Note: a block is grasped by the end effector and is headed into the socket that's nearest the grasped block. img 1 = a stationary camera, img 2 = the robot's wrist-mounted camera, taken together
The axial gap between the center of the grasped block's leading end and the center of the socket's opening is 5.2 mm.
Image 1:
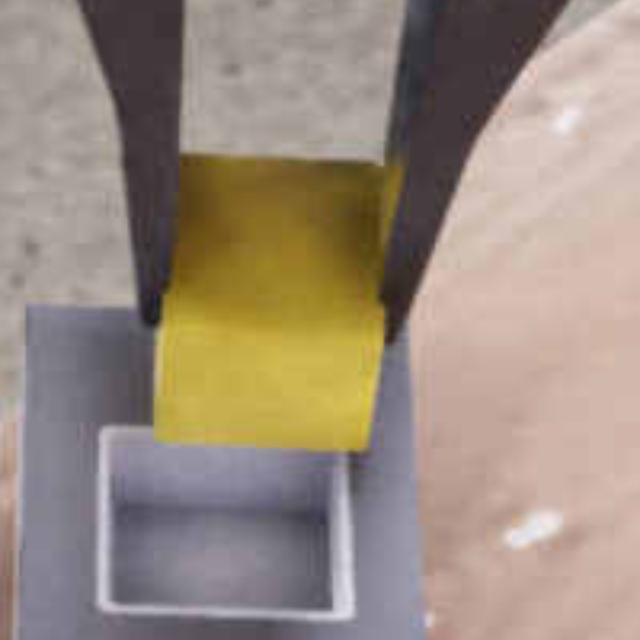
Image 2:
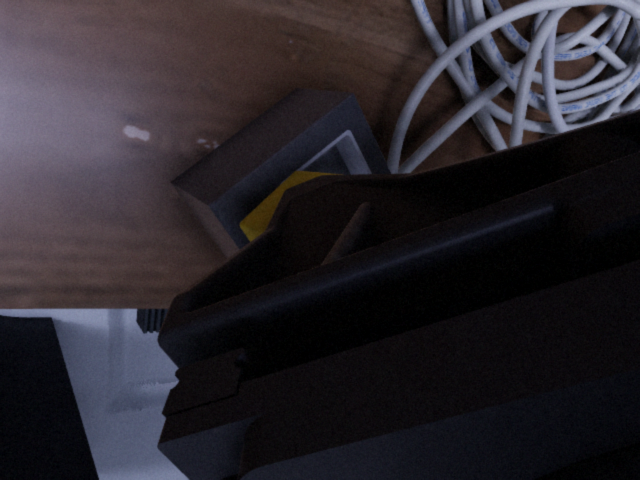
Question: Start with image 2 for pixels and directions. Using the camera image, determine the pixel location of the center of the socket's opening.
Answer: [335, 193]

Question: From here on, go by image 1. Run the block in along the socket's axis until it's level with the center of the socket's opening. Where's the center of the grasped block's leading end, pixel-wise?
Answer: [257, 392]

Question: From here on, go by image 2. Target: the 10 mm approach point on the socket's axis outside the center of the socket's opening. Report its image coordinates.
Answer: [353, 199]

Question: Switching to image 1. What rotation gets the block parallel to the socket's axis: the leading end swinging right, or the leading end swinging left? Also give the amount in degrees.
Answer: Right, 1°

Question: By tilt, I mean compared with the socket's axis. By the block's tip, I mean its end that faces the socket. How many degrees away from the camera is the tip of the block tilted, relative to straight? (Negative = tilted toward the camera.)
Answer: 11°

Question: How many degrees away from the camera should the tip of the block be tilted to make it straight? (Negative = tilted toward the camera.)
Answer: -11°

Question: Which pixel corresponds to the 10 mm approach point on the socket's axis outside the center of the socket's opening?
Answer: [229, 462]

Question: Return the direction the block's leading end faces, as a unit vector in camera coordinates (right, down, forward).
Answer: [-0.02, 0.58, 0.81]

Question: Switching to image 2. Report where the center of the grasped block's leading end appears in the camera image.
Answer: [287, 228]

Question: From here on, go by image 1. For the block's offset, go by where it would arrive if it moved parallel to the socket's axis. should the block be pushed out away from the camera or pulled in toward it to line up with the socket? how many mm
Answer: pulled in toward the camera, 21 mm

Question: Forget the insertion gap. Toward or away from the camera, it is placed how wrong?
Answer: Too far away from the camera

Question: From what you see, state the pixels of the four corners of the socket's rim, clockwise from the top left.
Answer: [109, 432], [336, 440], [343, 612], [107, 604]

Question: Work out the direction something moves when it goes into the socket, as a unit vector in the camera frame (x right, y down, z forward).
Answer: [-0.03, 0.72, 0.69]

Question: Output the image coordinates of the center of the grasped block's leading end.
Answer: [260, 362]

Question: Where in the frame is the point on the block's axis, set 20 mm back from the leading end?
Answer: [272, 265]

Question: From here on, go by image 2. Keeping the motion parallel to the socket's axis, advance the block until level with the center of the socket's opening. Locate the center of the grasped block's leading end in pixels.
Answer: [279, 224]

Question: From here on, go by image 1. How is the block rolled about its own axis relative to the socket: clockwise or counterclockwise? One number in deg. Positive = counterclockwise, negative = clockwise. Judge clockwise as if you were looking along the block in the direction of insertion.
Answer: -1

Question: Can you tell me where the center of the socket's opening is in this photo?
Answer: [224, 521]

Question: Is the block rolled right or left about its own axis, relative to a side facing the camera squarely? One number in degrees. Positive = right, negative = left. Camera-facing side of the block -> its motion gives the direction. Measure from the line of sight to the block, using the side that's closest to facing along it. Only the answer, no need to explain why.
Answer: 5
